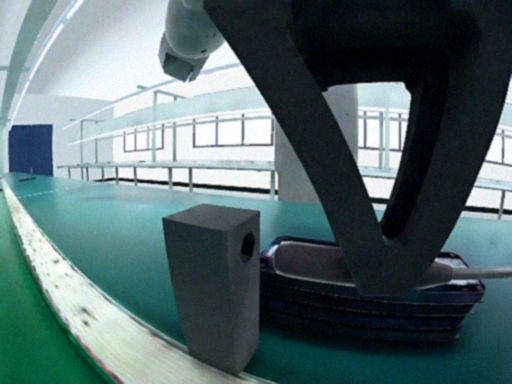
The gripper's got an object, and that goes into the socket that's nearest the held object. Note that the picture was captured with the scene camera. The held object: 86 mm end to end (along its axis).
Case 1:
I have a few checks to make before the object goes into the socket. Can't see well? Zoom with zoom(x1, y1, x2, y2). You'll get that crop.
zoom(220, 170, 390, 340)
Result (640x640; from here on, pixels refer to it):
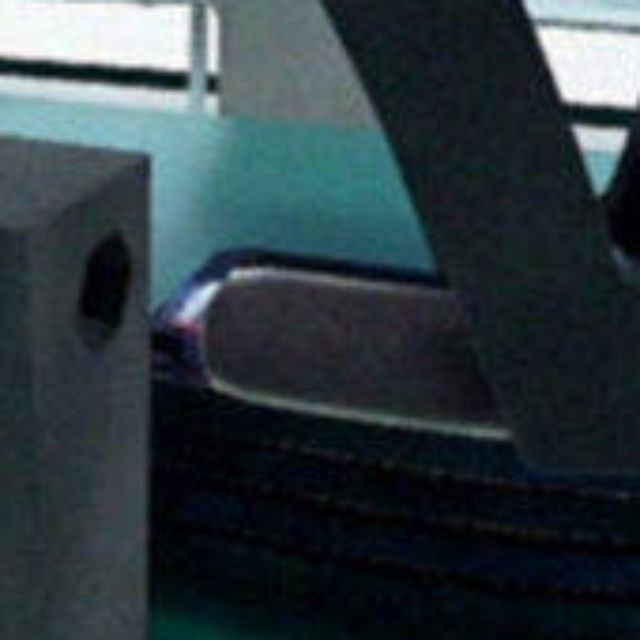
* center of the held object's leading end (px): [211, 326]
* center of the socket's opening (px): [105, 293]
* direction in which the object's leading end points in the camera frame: [-0.92, -0.08, 0.39]
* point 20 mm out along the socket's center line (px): [321, 332]
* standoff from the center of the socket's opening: 12.5 mm
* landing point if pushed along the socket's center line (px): [69, 298]

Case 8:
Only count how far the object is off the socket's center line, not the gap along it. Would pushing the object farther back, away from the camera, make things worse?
No

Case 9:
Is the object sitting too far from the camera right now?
No
